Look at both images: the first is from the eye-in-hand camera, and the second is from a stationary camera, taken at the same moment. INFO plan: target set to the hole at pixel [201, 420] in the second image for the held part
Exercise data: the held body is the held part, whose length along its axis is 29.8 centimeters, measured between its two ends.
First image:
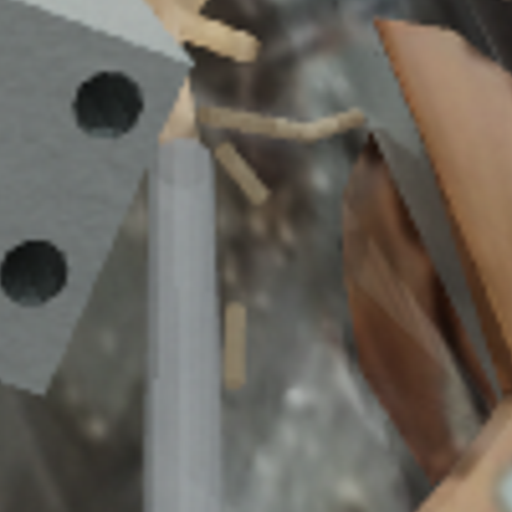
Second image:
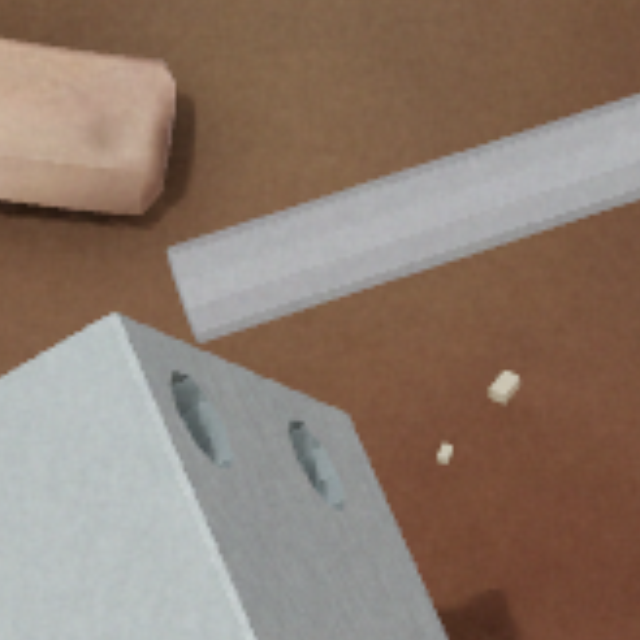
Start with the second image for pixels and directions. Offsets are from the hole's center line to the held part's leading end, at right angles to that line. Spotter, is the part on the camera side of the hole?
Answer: No
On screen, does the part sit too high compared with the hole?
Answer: Yes
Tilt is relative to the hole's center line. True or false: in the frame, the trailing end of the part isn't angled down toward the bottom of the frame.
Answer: False
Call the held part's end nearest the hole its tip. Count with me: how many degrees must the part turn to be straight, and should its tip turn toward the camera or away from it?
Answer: 15.6 degrees, away from the camera.
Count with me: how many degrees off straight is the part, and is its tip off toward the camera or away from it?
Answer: 15.6 degrees, toward the camera.
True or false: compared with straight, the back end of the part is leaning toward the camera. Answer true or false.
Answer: false
